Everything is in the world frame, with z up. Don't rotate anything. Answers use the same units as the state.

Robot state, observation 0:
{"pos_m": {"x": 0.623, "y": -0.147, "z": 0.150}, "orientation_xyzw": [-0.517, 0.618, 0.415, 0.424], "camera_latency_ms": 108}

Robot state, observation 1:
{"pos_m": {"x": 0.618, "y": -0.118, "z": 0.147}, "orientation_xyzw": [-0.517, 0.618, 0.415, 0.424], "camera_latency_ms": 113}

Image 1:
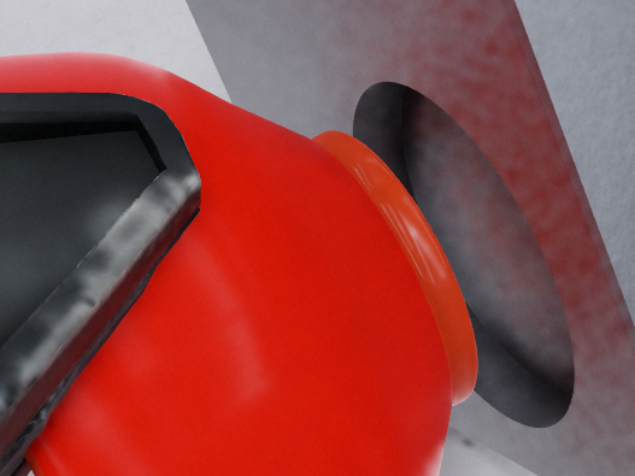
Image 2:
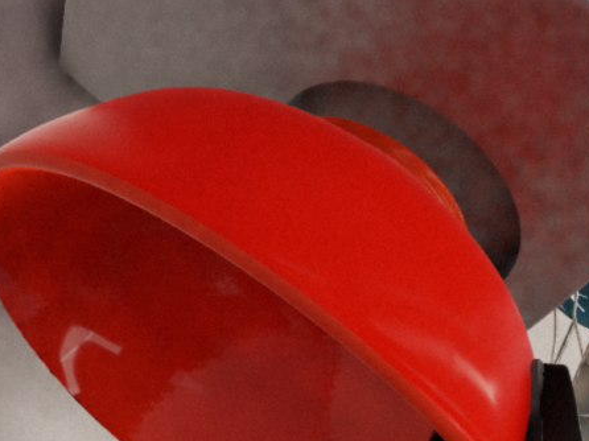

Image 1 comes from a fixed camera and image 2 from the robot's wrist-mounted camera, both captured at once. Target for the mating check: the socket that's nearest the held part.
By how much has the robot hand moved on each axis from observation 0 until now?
{"x": -0.005, "y": 0.029, "z": -0.003}
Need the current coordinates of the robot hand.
{"x": 0.618, "y": -0.118, "z": 0.147}
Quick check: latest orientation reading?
[-0.517, 0.618, 0.415, 0.424]
